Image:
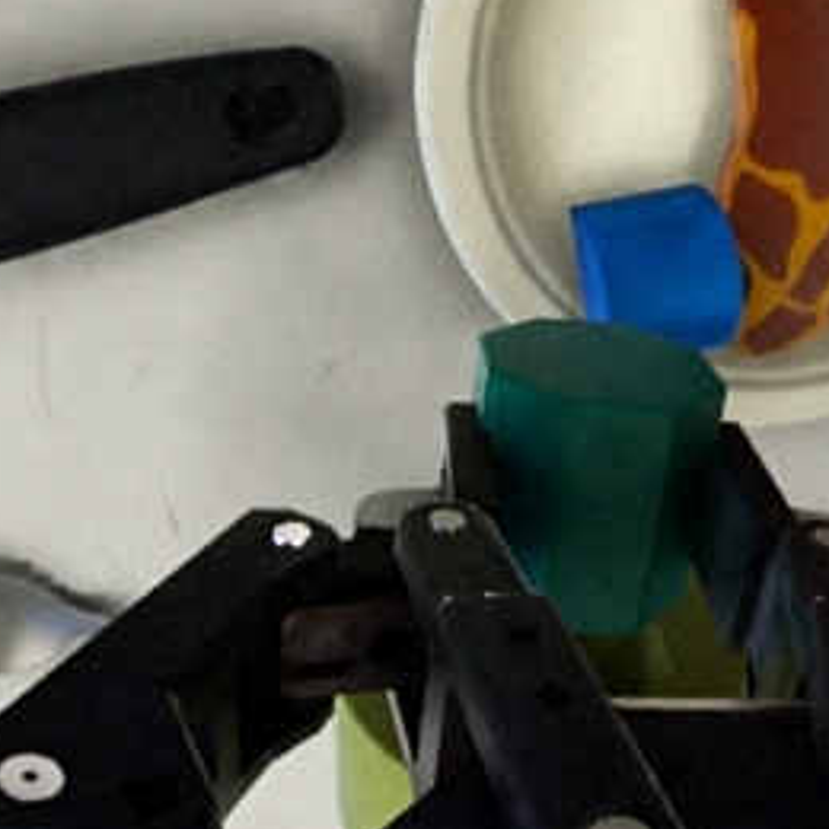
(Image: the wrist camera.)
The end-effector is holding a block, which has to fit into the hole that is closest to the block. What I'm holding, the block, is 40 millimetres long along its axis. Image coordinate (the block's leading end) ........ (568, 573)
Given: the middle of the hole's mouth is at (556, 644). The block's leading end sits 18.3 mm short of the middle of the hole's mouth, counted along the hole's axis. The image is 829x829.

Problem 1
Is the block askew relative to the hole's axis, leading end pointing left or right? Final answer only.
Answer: left
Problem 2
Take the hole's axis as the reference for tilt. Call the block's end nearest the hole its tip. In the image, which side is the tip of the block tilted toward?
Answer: Left
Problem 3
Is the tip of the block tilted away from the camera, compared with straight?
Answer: No
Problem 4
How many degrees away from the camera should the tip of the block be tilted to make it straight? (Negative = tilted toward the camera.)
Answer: 4.9°
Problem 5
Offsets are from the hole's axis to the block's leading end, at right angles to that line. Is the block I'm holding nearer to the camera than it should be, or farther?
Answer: It's nearer than it should be.
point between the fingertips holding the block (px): (584, 459)
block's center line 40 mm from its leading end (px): (602, 357)
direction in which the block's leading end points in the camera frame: [-0.07, 0.93, 0.35]
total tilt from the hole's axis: 5.1°
